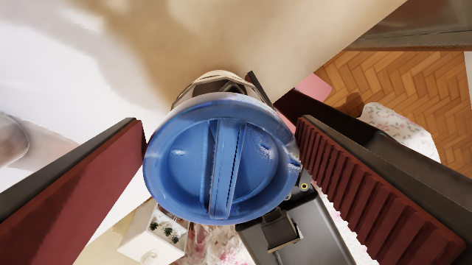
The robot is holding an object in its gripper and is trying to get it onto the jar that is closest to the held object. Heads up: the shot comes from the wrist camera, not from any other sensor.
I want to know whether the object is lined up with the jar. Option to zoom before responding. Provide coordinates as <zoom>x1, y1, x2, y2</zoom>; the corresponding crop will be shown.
<zoom>130, 30, 330, 230</zoom>
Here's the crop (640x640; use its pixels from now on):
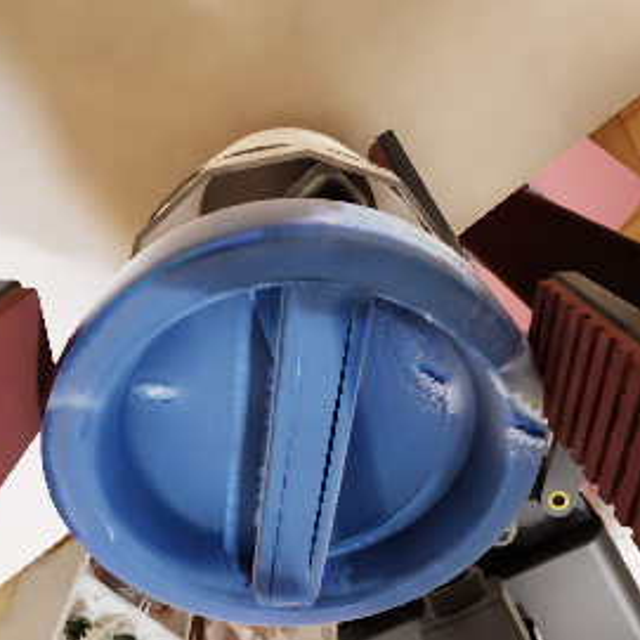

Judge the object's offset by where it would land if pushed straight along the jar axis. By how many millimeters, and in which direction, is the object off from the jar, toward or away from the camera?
9.6 mm away from the camera

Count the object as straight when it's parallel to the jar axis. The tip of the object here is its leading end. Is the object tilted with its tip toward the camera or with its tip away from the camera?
It's tilted 3° with its tip toward the camera.

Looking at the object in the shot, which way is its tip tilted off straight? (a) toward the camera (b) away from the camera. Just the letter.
a
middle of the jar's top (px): [297, 331]
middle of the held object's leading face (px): [303, 412]
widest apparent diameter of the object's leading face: 442 px
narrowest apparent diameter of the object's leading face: 363 px
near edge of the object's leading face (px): [291, 195]
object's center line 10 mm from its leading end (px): [304, 445]
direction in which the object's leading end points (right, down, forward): [-0.09, -0.47, 0.88]
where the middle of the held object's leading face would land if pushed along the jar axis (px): [300, 368]
